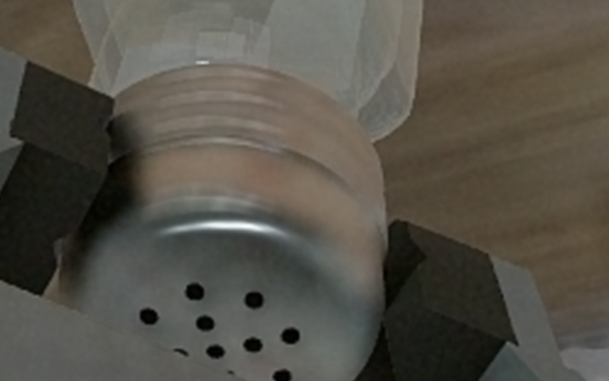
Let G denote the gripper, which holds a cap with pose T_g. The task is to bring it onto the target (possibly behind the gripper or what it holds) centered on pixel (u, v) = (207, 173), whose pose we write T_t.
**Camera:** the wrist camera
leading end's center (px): (225, 189)
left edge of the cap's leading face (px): (72, 164)
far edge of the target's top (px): (187, 275)
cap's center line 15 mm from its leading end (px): (219, 292)
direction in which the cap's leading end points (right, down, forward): [0.11, -0.52, 0.85]
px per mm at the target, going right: 9.4
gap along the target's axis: 2.0 mm
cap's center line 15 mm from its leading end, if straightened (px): (205, 290)
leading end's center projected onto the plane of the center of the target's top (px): (228, 177)
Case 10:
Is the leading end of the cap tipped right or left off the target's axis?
left
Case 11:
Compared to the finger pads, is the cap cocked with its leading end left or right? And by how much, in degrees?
0°
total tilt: 5°
